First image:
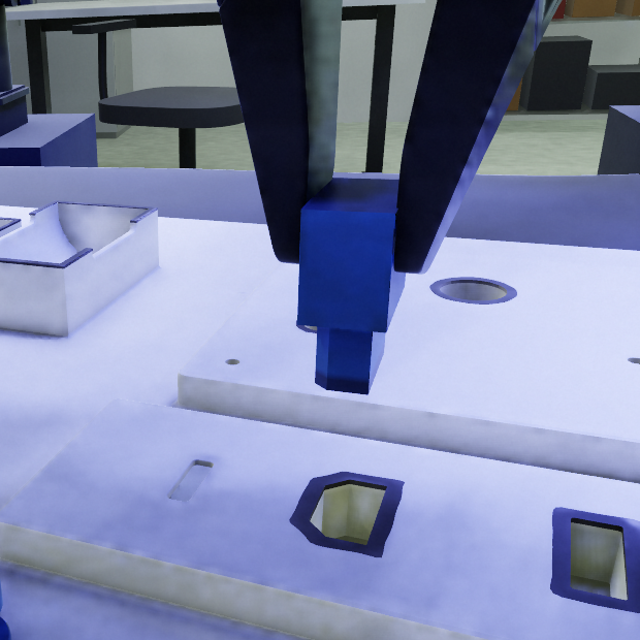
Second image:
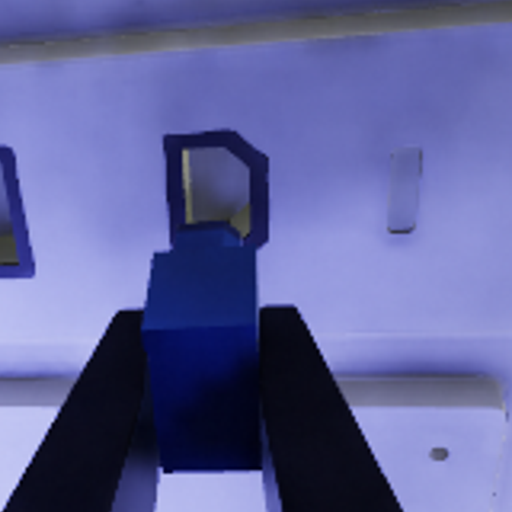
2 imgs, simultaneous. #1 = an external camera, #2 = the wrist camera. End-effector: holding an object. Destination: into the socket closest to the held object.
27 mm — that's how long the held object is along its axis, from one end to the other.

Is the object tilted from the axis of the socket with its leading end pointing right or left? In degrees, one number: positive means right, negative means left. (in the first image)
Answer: 1
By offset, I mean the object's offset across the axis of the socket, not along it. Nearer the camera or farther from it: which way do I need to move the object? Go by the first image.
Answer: Farther from it.
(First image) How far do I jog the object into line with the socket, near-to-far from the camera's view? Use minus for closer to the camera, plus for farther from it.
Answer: +2.7 mm
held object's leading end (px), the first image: [349, 369]
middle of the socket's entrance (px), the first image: [346, 508]
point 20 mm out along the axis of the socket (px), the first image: [355, 400]
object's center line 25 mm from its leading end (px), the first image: [359, 205]
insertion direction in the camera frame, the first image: [0.05, 0.90, 0.42]
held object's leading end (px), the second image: [213, 275]
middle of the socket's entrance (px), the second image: [217, 203]
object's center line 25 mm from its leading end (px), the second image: [206, 394]
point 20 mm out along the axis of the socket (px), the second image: [211, 269]
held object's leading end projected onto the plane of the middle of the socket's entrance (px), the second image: [221, 186]
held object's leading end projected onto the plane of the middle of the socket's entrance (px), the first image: [338, 516]
